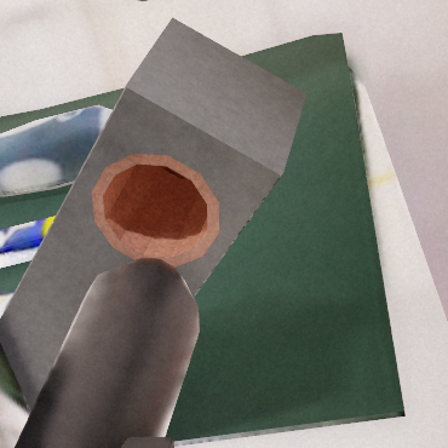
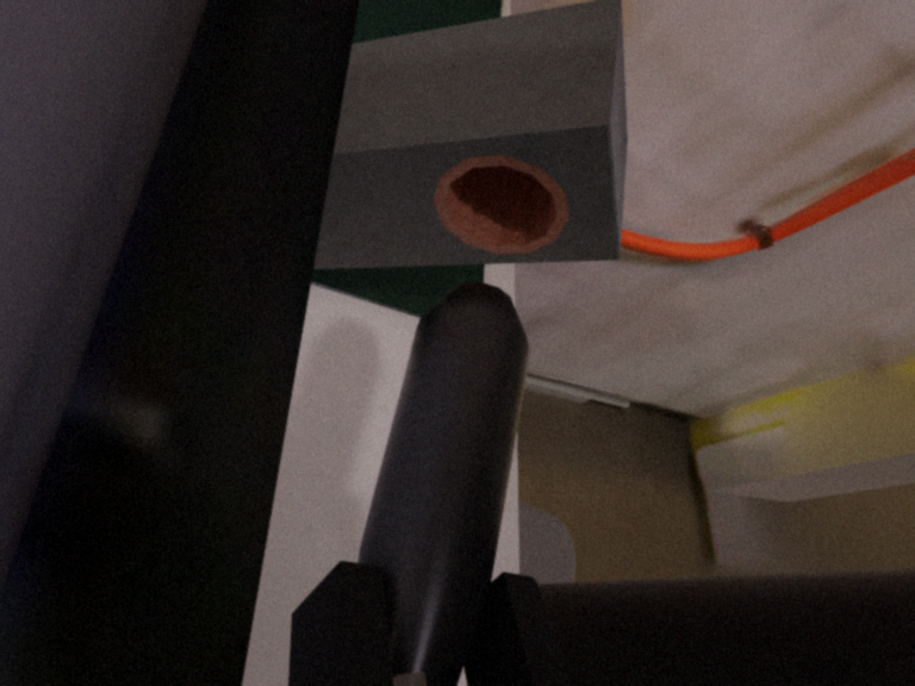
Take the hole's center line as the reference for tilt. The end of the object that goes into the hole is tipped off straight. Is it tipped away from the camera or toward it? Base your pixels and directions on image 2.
toward
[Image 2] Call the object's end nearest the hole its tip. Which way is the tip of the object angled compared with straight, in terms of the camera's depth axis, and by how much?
Toward the camera, 2°
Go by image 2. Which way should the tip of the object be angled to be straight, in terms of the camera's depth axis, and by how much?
Away from the camera, 2°
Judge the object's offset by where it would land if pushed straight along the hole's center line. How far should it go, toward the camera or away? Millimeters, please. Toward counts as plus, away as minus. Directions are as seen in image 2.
+7.1 mm
